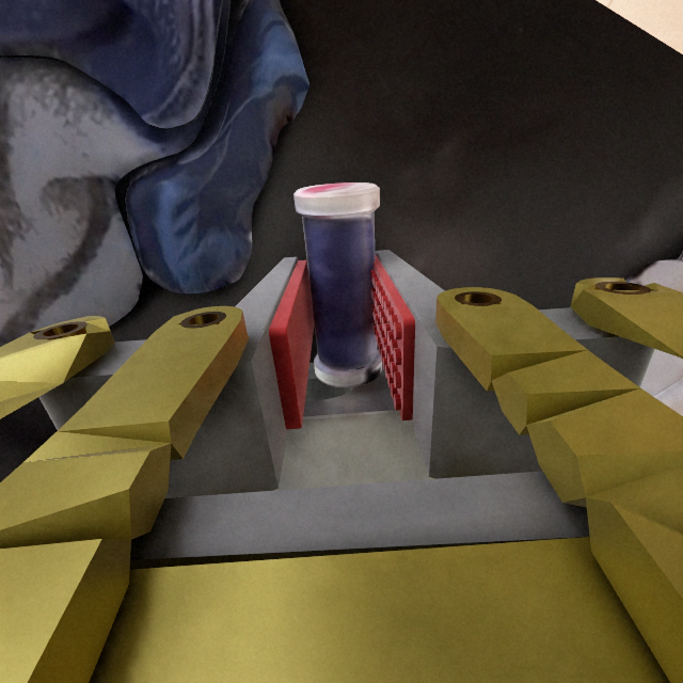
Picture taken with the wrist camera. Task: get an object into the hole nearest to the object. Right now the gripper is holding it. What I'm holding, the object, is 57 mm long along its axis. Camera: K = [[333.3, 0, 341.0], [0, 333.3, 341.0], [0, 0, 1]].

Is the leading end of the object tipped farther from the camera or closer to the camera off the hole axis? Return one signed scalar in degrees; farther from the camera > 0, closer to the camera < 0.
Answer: 23

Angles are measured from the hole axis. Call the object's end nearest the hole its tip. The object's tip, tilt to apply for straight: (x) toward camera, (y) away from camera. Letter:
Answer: x

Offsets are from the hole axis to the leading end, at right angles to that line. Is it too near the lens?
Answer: No

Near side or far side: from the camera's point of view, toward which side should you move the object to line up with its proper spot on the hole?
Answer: Near side

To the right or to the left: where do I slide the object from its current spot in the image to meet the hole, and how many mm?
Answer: To the left, 12.8 mm

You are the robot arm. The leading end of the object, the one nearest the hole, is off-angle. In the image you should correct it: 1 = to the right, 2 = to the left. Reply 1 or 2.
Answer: 2

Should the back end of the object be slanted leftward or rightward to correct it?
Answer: It should be slanted rightward.

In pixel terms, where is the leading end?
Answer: [348, 370]

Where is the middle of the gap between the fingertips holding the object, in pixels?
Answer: [339, 292]

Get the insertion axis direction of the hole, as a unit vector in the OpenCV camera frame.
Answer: [0.06, 0.99, 0.16]

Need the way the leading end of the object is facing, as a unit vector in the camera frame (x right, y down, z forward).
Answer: [0.06, 0.85, 0.53]

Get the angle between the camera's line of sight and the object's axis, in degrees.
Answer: 53 degrees

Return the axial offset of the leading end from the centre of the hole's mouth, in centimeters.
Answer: 0.44 cm

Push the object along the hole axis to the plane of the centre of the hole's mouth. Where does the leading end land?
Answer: [349, 382]

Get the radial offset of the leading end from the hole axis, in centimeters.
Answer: 1.35 cm
